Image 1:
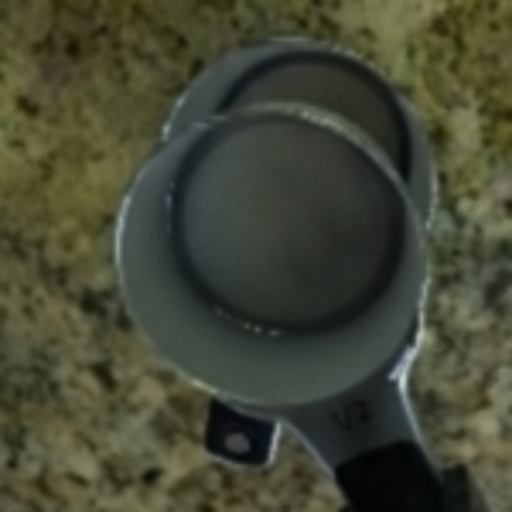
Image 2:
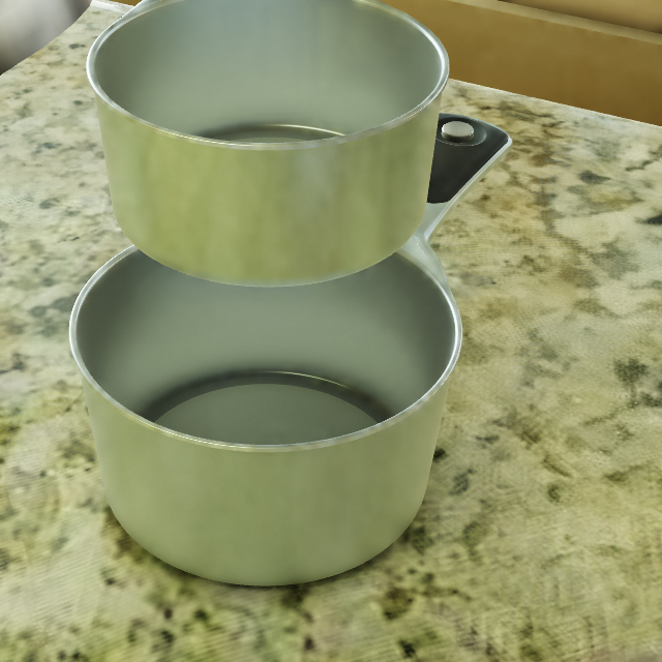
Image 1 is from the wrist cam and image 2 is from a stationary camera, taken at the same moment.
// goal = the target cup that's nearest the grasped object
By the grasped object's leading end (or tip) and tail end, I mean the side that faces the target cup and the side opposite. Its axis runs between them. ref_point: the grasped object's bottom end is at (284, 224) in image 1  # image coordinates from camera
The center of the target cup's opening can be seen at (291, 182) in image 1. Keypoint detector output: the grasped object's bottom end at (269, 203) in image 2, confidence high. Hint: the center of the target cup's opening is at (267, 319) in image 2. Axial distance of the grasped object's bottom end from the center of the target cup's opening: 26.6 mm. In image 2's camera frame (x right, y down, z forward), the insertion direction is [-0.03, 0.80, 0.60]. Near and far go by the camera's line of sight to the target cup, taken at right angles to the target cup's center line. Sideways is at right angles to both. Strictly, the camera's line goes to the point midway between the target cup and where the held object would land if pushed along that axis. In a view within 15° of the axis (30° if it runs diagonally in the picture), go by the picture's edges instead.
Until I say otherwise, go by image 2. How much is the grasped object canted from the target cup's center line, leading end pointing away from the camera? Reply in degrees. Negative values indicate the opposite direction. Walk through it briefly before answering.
Leading end at (269, 203)
30 mm back along its center line: (268, 76)
If it were straight, that would be at (270, 76)
The difference has a component of 0.6 px farther from the camera
At about 2.29 px/mm, that's 0.6 / 2.29 = 0.3 mm
Its tail end leans asin(0.3 / 30) = 1° that way, so its leading end points closer to the camera
Answer: -1
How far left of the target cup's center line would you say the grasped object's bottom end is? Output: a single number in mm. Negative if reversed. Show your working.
Leading end at (269, 203), target cup at (267, 319)
Gap along the axis ≈ 26.6 mm
Pushed straight in, it lands at (269, 304)
Its miss has a component of 2.0 px right
Scale that way ≈ 4.49 px/mm
Offset = 2.0 / 4.49 = 0.4 mm
Answer: -0.4
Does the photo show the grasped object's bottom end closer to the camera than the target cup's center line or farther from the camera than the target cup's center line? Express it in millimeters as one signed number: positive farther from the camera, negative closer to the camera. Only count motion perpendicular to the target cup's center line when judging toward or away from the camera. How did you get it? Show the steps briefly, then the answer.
Image 2: leading end at (269, 203), target cup at (267, 319)
Image 1: leading end at (284, 224), target cup at (291, 182)
Let g be the gap along the axis, d the offset away from image 2's camera, and s the offset to the right in image 2
s ≈ 0.4 mm
In image 2 it looks 24.8 mm out along the axis: 0.81 g + 0.59 d = 24.8
In image 1 it looks 3.9 mm across the axis (right is positive): 0.76 d - 0.66 s = 3.9
Solving: g = 26.6 mm, d = 5.5 mm
Answer: 5.5
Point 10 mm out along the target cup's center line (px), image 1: (287, 190)
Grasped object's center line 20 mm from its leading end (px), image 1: (274, 248)
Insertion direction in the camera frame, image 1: [0.04, -0.27, 0.96]
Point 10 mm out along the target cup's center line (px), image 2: (267, 282)
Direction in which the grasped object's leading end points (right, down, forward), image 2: [-0.02, 0.81, 0.59]
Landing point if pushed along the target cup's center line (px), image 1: (296, 199)
